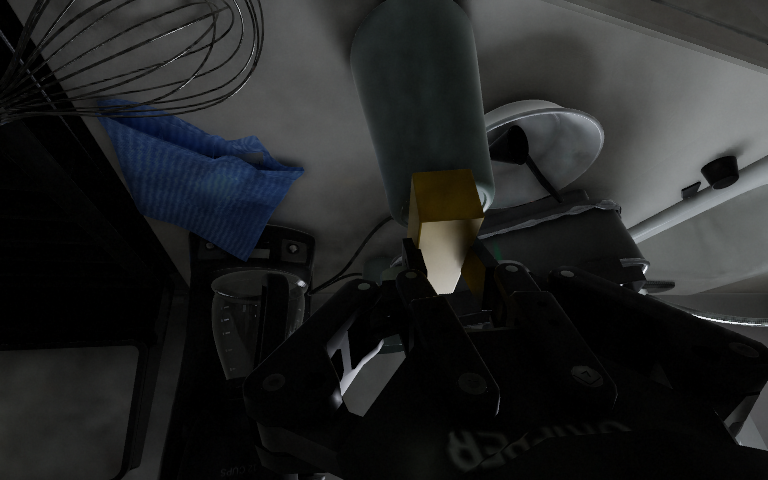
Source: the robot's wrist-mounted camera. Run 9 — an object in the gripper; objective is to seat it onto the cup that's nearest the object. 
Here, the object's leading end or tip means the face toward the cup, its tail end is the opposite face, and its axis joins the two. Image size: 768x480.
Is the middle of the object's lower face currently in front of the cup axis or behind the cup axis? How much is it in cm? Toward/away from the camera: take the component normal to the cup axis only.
0.1 cm behind

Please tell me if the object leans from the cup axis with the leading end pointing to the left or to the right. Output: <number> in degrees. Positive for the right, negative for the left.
-1

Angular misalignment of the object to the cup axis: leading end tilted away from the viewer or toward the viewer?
Away

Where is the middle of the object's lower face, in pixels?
(432, 221)

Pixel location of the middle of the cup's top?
(442, 207)

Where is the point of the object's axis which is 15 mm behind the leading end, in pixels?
(436, 245)

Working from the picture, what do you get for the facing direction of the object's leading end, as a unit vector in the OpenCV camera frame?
[-0.08, -0.85, 0.52]

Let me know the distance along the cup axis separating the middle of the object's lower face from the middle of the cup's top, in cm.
0.7

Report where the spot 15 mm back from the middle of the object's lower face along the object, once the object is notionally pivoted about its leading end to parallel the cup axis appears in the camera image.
(436, 246)

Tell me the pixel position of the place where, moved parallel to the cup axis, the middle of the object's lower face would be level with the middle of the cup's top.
(430, 211)
